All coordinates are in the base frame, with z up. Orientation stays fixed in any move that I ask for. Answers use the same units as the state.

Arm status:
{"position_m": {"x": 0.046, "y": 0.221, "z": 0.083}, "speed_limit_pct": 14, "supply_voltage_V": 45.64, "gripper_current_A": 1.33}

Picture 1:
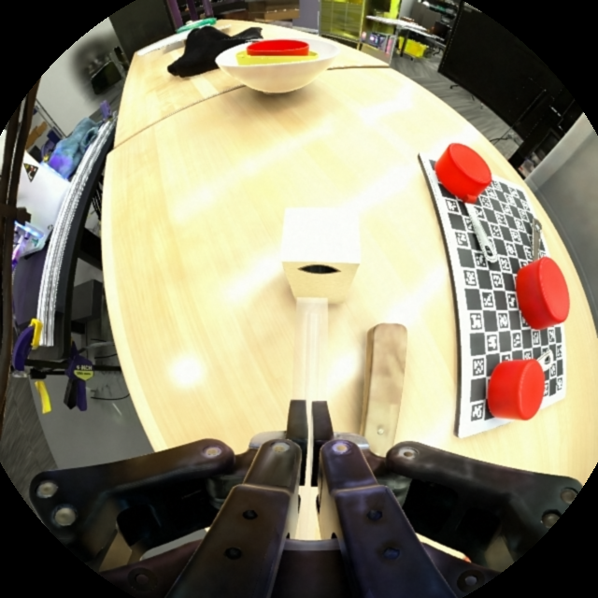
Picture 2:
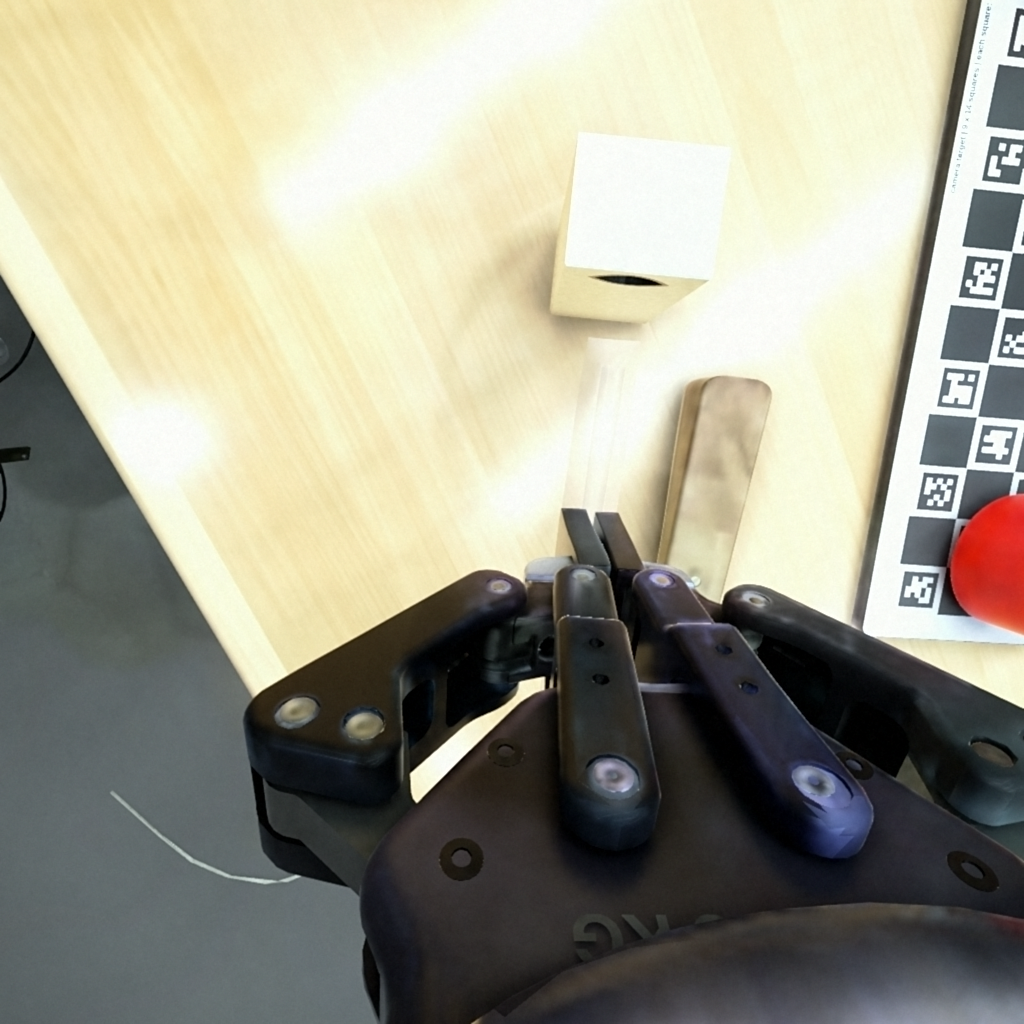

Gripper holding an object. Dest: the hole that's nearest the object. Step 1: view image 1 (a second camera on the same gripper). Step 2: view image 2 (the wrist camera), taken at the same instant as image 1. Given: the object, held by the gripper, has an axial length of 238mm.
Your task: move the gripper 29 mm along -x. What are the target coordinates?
{"x": 0.017, "y": 0.221, "z": 0.083}

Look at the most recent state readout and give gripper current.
1.33 A
